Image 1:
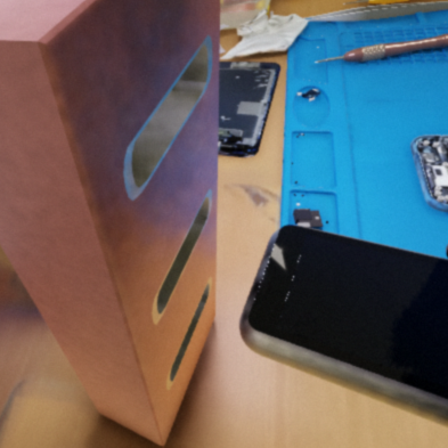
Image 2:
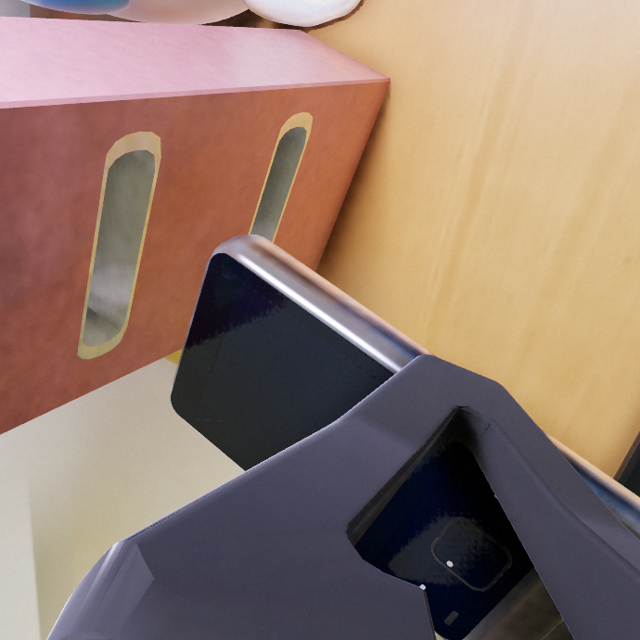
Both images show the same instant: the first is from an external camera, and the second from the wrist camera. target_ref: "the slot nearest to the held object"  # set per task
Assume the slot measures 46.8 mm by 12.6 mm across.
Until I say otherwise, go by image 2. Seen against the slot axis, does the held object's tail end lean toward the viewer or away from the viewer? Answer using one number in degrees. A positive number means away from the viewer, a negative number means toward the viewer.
0
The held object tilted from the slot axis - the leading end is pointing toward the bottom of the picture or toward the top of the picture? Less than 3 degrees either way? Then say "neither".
neither
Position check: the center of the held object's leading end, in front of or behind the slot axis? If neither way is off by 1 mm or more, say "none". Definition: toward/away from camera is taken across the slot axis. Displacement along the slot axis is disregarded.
behind
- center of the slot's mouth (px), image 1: [185, 252]
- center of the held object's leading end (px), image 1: [254, 278]
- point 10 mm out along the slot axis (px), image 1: [215, 260]
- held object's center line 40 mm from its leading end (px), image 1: [415, 325]
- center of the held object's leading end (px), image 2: [198, 318]
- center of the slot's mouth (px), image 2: [117, 257]
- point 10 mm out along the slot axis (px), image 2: [151, 282]
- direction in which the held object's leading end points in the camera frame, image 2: [-0.76, -0.59, 0.29]
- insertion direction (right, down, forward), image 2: [-0.76, -0.57, 0.30]
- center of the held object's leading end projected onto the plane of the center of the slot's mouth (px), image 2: [121, 260]
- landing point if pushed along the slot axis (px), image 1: [184, 257]
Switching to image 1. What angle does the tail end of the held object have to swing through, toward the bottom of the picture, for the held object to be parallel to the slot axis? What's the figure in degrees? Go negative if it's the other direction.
0
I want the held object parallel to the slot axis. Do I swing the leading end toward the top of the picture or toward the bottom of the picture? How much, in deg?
0 degrees
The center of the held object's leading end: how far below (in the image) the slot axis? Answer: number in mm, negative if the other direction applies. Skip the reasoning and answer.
2
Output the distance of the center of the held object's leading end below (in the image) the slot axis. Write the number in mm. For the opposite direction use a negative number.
2
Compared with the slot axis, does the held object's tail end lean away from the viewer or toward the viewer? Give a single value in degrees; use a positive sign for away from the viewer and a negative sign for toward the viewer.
-1
